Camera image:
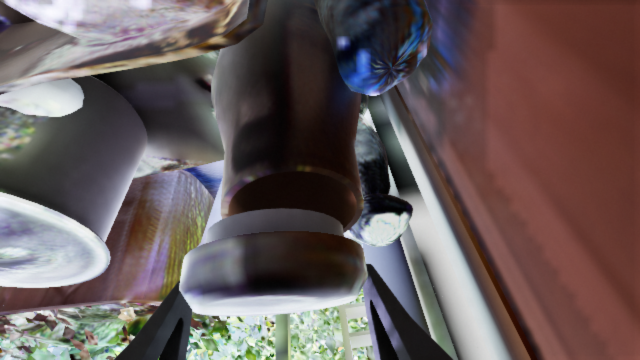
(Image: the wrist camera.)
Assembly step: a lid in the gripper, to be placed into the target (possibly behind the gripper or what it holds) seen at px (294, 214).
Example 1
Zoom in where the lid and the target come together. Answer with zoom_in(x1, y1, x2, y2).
zoom_in(110, 20, 450, 360)
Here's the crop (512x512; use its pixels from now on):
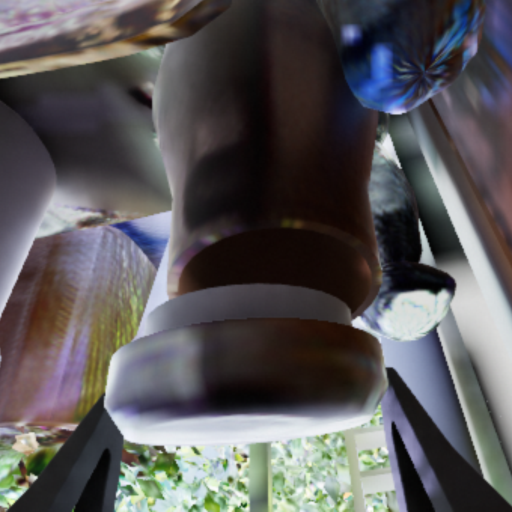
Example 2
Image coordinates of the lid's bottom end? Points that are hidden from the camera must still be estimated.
(252, 325)
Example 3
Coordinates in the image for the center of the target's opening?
(277, 292)
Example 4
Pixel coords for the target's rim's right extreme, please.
(370, 288)
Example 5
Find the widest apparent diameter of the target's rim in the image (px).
193 px
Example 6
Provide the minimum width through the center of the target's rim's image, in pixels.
111 px
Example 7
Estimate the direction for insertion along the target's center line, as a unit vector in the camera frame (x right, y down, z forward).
[-0.10, -0.75, 0.65]
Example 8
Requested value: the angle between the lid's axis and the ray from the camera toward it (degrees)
70.6°
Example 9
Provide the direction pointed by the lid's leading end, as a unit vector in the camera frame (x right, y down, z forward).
[-0.09, -0.86, 0.50]
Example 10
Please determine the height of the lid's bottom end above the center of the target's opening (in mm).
18.9 mm
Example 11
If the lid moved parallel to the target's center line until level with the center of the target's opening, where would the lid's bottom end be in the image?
(251, 279)
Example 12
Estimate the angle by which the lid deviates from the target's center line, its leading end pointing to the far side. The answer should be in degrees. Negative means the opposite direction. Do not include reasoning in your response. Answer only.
-10.9
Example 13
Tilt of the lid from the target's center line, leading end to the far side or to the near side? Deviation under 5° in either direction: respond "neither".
Near side
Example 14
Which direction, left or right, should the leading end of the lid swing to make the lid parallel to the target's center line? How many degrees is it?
Right, 0.3°
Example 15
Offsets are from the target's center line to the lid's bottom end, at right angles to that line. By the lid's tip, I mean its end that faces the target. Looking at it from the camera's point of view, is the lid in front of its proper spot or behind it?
front
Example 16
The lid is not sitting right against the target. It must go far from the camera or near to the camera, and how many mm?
Far from the camera, by 8.9 mm.
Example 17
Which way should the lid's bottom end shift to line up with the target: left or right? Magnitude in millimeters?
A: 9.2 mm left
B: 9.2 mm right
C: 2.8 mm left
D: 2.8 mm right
B
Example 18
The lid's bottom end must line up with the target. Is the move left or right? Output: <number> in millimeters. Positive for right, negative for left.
9.2
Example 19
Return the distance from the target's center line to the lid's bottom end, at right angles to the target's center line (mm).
12.8 mm
